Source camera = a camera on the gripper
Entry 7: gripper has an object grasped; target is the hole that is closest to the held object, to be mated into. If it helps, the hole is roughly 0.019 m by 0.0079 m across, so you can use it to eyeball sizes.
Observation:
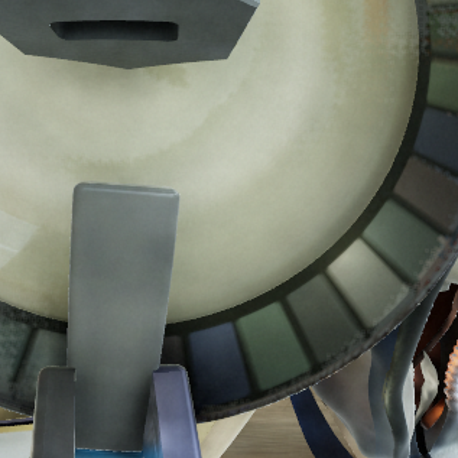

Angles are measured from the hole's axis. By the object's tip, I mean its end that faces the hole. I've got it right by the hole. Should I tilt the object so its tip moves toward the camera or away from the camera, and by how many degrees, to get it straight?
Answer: Tip away from the camera, 3°
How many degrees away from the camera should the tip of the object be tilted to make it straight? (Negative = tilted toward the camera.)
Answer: 3°
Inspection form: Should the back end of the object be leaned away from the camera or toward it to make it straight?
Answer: The back end should be leaned 3° toward the camera.
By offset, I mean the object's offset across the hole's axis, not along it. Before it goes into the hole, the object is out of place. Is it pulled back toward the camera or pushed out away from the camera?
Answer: Pushed out
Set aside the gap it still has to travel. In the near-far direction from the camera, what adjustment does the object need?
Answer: Move it nearer the camera.
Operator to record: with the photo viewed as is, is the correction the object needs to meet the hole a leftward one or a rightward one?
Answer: Leftward
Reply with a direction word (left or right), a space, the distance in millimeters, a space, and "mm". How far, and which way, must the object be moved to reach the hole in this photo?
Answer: left 3.4 mm
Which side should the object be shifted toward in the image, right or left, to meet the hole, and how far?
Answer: Left, 3.4 mm
